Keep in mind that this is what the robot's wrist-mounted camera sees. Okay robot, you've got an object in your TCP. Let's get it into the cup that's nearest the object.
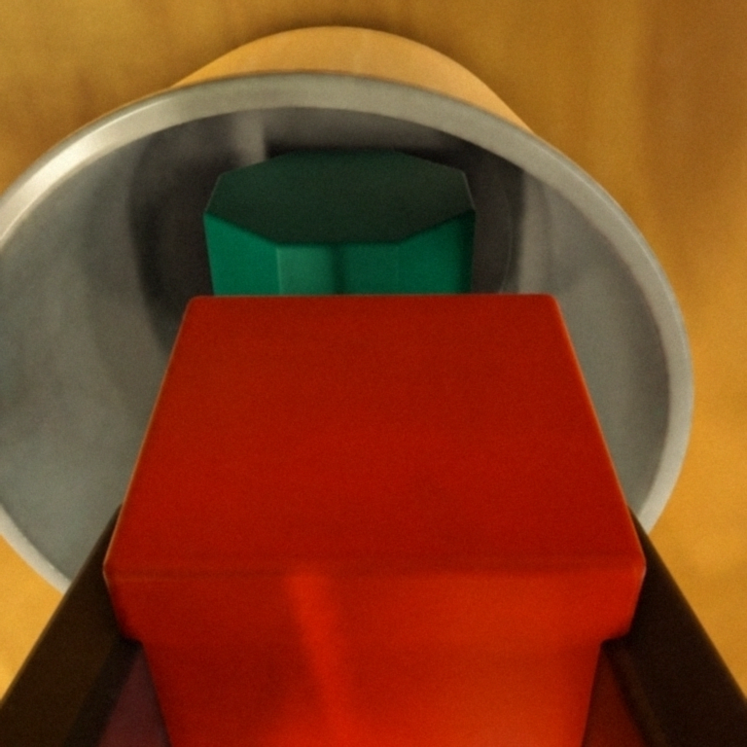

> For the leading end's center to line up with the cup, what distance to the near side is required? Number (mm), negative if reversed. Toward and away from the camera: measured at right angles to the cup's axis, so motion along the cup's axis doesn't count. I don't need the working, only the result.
-12.4

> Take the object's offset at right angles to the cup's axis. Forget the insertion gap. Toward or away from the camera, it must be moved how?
Away from the camera

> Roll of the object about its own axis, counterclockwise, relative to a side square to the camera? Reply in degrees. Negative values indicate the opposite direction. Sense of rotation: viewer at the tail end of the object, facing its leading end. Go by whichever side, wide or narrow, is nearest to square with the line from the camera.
0

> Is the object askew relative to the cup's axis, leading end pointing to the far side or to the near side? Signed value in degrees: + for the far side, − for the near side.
0

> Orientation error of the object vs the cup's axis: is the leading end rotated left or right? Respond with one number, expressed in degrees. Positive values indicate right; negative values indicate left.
-1

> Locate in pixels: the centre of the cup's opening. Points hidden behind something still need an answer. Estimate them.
(317, 457)

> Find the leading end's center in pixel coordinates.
(372, 411)

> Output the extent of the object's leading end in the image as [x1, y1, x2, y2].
[188, 288, 555, 512]

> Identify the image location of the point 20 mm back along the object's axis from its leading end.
(373, 558)

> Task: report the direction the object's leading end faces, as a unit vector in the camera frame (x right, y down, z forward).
[0.00, -0.56, 0.83]

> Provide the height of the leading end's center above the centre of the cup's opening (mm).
7.0

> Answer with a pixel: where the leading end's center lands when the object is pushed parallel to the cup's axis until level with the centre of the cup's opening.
(373, 373)

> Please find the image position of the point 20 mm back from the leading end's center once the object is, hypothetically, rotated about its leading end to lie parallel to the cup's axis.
(370, 557)

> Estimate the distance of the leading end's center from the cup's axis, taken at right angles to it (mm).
13.7
